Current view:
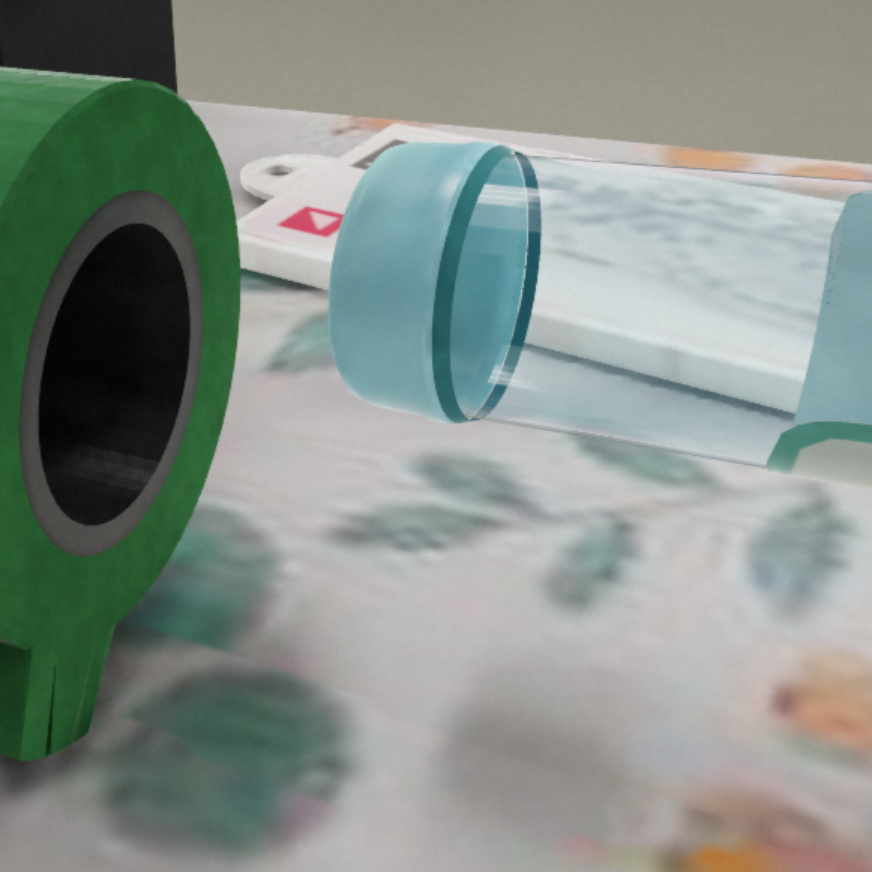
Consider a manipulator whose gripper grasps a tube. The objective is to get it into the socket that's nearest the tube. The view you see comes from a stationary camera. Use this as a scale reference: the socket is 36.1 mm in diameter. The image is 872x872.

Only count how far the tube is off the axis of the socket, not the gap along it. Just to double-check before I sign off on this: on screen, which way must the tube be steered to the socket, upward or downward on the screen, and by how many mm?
Downward, 17.1 mm

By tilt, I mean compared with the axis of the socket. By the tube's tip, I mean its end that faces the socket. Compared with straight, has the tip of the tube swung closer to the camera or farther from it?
farther

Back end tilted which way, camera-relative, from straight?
Toward the camera.

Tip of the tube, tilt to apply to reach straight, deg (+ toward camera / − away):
4°

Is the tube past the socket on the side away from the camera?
Yes

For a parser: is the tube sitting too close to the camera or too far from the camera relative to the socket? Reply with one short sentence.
It is too far from the camera.
